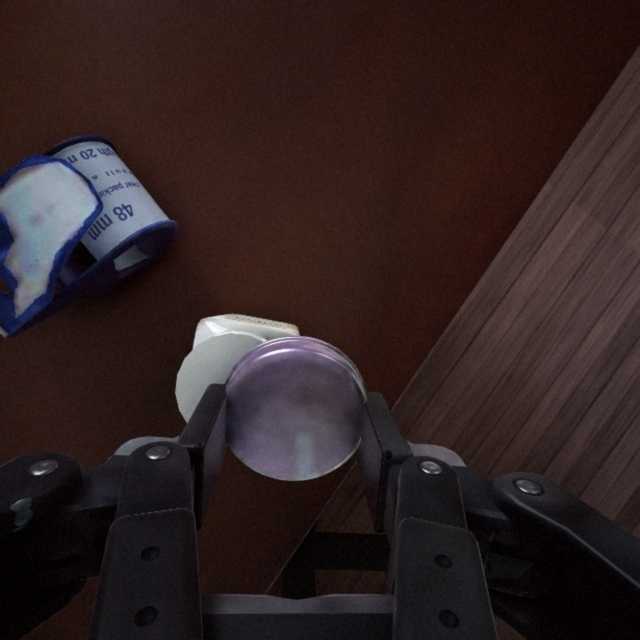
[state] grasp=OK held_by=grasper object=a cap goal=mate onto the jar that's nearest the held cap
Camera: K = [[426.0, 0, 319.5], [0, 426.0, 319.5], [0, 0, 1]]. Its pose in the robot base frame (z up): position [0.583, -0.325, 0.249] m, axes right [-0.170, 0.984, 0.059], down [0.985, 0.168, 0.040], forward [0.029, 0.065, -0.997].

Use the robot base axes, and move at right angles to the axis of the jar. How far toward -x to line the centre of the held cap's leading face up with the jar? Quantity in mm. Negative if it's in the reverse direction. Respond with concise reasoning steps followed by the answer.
Move to the right ≈ -21.0 mm, along [-0.17, 0.99, 0.00]
Move toward the bottom of the picture ≈ -1.5 mm, along [0.99, 0.17, 0.00]
x: -21.0 × -0.17 + -1.5 × 0.99 = 2.1 mm
Final answer: -2.1
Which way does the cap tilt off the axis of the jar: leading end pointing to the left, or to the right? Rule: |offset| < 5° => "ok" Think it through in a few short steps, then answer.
Leading end at [295, 402]
10 mm back along its center line: [295, 418]
If it were straight, that would be at [295, 410]
The difference has a component of 0.2 px to the left
At about 3.47 px/mm, that's 0.2 / 3.47 = 0.1 mm
Its rear end leans asin(0.1 / 10) = 1° that way, so its leading end points to the right
Final answer: ok
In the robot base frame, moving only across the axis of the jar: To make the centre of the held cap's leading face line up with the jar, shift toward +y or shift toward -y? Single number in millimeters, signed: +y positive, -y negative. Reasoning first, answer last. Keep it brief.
Move to the right ≈ -21.0 mm, along [-0.17, 0.99, 0.00]
Move toward the bottom of the picture ≈ -1.5 mm, along [0.99, 0.17, 0.00]
y: -21.0 × 0.99 + -1.5 × 0.17 = -21.0 mm
Final answer: -21.0
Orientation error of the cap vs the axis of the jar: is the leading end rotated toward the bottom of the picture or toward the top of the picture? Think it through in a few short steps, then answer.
Leading end at [295, 402]
10 mm back along its center line: [295, 418]
If it were straight, that would be at [295, 410]
The difference has a component of 7.7 px toward the bottom of the picture
At about 3.43 px/mm, that's 7.7 / 3.43 = 2.2 mm
Its rear end leans asin(2.2 / 10) = 13° that way, so its leading end points toward the top of the picture
Final answer: up
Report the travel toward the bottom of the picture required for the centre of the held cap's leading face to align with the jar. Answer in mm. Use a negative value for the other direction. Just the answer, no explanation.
-1.5
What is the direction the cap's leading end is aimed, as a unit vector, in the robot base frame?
[-0.22, -0.03, -0.97]
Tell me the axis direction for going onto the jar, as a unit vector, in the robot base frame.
[0.00, 0.00, -1.00]
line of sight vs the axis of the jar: 14°
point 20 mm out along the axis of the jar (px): [223, 403]
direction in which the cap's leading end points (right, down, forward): [-0.05, -0.26, 0.96]
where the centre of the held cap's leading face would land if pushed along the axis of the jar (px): [295, 393]
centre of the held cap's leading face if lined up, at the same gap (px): [226, 398]
